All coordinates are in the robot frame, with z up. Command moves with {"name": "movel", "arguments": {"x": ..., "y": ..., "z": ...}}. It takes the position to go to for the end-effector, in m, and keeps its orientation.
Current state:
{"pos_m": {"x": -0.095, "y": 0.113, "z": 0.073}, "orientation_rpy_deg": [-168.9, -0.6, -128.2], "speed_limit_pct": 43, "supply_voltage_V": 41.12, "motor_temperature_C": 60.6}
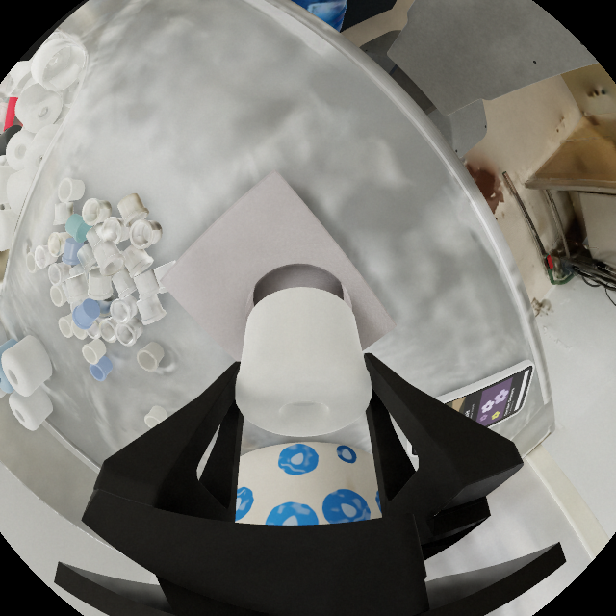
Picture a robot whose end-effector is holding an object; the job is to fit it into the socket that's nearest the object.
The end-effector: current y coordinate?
0.113 m
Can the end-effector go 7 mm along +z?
{"name": "movel", "arguments": {"x": -0.095, "y": 0.113, "z": 0.080}}
